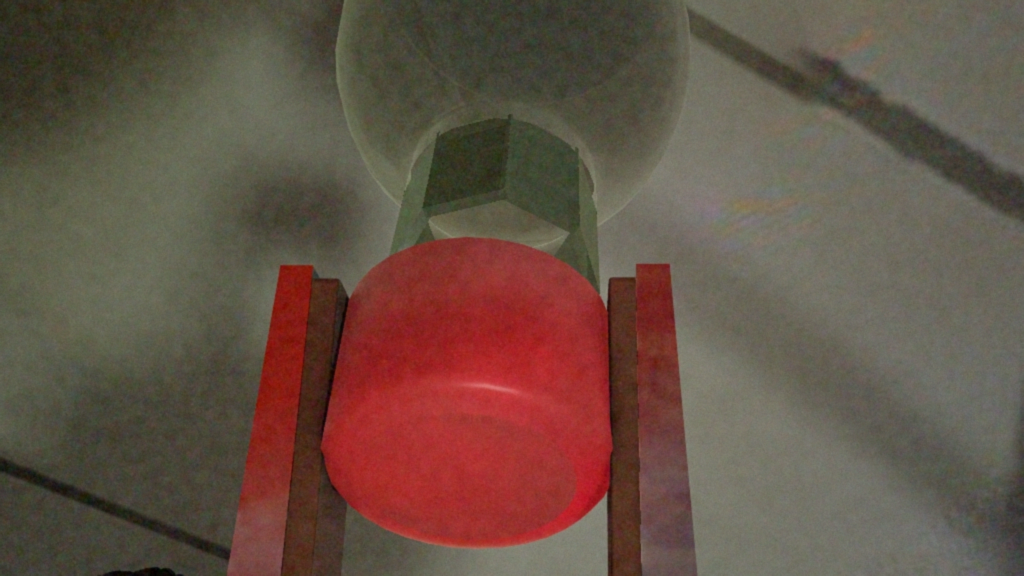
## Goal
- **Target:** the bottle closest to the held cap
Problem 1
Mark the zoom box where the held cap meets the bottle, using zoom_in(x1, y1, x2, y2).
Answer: zoom_in(240, 56, 760, 576)
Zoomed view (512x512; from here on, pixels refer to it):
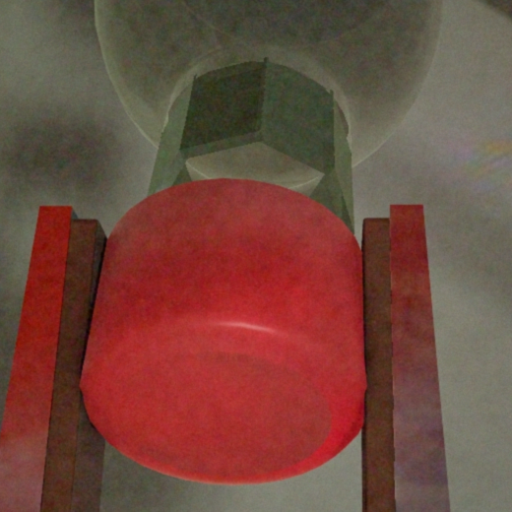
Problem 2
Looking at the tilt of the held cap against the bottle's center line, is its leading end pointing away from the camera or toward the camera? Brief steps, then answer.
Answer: Leading end at [235, 260]
20 mm back along its center line: [224, 395]
If it were straight, that would be at [223, 370]
The difference has a component of 27.5 px away from the camera
At about 6.87 px/mm, that's 27.5 / 6.87 = 4.0 mm
Its tail end leans asin(4.0 / 20) = 12° that way, so its leading end points toward the camera
Final answer: toward
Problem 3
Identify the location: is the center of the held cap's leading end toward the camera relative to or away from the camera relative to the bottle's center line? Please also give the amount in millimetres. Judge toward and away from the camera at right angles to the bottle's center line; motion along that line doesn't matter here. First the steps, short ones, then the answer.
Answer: Leading end at [235, 260], bottle at [249, 222]
Gap along the axis ≈ 4.2 mm
Pushed straight on, it lands at [237, 241]
Its miss has a component of 20.0 px away from the camera
Scale that way ≈ 6.61 px/mm
Offset = 20.0 / 6.61 = 3.0 mm
Final answer: away, 3.0 mm
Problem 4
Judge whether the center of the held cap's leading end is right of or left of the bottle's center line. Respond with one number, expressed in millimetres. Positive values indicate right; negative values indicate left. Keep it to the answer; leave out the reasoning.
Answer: -1.2
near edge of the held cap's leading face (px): [244, 169]
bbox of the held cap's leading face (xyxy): [111, 169, 360, 338]
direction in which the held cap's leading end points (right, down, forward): [0.04, -0.72, 0.69]
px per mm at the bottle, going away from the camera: 6.7
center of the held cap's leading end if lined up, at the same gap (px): [247, 241]
